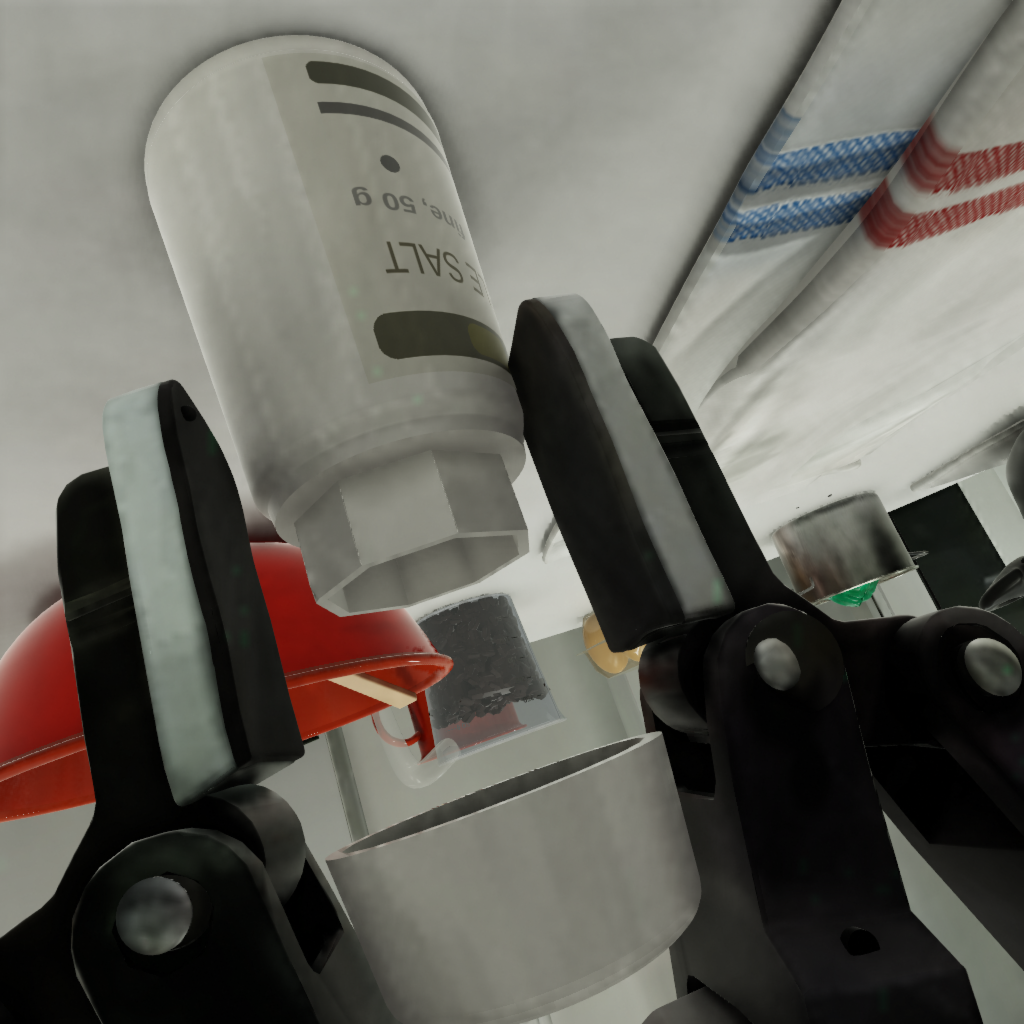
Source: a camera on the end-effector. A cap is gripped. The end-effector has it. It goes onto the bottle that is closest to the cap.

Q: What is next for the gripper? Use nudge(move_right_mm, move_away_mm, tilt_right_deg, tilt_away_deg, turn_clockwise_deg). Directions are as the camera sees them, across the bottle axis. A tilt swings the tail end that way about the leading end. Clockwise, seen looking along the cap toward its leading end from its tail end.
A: nudge(0.0, 13.6, 0, 0, 0)
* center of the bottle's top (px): (429, 575)
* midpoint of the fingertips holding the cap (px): (360, 374)
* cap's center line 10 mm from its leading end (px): (533, 903)
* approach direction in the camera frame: [-0.32, -0.90, 0.30]
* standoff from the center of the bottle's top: 25.7 mm
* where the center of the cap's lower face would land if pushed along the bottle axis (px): (420, 544)
